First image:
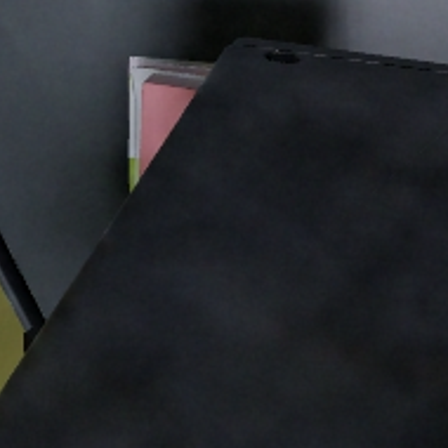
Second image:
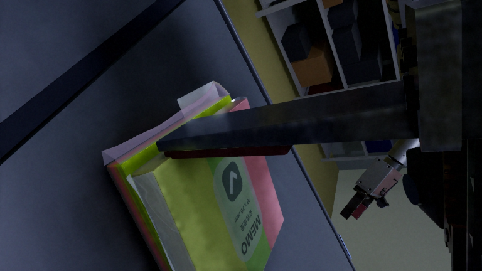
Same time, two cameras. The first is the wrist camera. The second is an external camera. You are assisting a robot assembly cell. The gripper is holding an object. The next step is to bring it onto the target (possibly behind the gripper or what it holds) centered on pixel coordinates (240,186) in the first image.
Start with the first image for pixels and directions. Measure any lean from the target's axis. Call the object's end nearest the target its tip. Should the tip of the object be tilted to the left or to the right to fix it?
The tip should be tilted to the left.

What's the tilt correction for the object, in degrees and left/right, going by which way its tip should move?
6.0° left

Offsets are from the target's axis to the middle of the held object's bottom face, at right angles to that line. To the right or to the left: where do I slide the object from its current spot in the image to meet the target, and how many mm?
To the left, 6.6 mm

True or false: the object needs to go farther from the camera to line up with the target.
True

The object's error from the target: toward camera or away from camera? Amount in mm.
Toward camera, 2.8 mm.

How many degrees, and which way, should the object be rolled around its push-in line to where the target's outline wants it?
1.6° counterclockwise.
